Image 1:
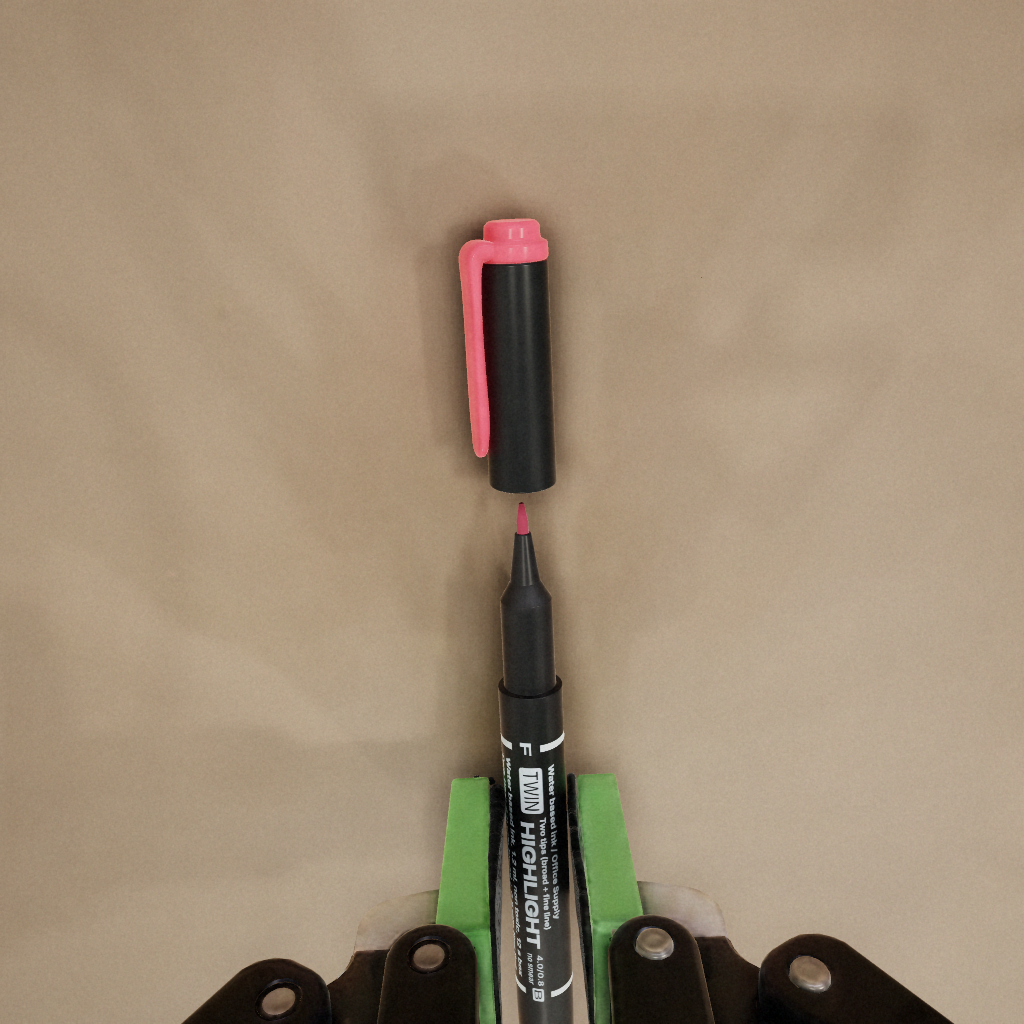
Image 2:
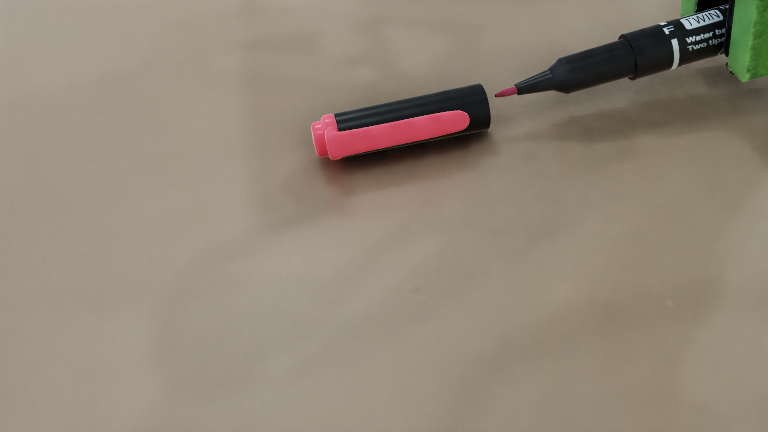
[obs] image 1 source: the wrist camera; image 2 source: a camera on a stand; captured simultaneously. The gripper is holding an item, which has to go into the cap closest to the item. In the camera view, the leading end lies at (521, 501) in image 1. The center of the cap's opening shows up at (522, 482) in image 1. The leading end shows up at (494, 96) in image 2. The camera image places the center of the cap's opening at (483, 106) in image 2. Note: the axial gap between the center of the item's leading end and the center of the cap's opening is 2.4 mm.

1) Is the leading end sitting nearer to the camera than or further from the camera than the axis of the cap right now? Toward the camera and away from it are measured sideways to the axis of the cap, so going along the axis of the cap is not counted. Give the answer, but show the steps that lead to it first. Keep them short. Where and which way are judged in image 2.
Image 2: leading end at (494, 96), cap at (483, 106)
Image 1: leading end at (521, 501), cap at (522, 482)
Let g be the gap along the axis, d the offset away from image 2's camera, and s the offset downward in image 2
s ≈ -1.8 mm
In image 2 it looks 2.8 mm out along the axis: 0.97 g - 0.24 d = 2.8
In image 1 it looks -0.4 mm across the axis (right is positive): 0.8 d - 0.6 s = -0.4
Solving: g = 2.4 mm, d = -1.8 mm
Final answer: Nearer
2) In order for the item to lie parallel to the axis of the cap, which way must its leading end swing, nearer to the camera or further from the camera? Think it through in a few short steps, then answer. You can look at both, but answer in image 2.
Leading end at (494, 96)
50 mm back along its center line: (703, 35)
If it were straight, that would be at (700, 54)
The difference has a component of 6.6 px nearer to the camera
At about 2.23 px/mm, that's 6.6 / 2.23 = 3.0 mm
Its rear end leans asin(3.0 / 50) = 3° that way, so its leading end points further from the camera
Final answer: Nearer
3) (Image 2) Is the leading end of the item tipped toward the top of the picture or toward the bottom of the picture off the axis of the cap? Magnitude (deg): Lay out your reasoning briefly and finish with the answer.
Leading end at (494, 96)
50 mm back along its center line: (703, 35)
If it were straight, that would be at (700, 54)
The difference has a component of 18.0 px toward the top of the picture
At about 4.37 px/mm, that's 18.0 / 4.37 = 4.1 mm
Its rear end leans asin(4.1 / 50) = 5° that way, so its leading end points toward the bottom of the picture
Final answer: 5° down
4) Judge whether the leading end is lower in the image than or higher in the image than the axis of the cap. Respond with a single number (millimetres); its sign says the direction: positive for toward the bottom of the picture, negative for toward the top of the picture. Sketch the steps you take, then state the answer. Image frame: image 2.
Leading end at (494, 96), cap at (483, 106)
Gap along the axis ≈ 2.4 mm
Pushed straight in, it lands at (484, 98)
Its miss has a component of 8.0 px toward the top of the picture
Scale that way ≈ 4.42 px/mm
Offset = 8.0 / 4.42 = 1.8 mm
Final answer: -1.8
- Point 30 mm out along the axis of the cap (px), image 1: (530, 645)
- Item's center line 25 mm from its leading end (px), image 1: (528, 647)
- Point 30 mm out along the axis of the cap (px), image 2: (607, 81)
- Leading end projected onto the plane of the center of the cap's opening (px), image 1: (520, 487)
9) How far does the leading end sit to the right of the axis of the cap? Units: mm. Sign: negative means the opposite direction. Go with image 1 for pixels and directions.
-0.4
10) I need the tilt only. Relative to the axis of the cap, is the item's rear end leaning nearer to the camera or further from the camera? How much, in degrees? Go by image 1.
6° nearer
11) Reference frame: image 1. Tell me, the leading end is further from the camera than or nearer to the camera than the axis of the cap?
Nearer
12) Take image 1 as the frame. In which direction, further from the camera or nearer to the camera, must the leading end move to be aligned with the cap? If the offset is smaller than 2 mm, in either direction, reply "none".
Further
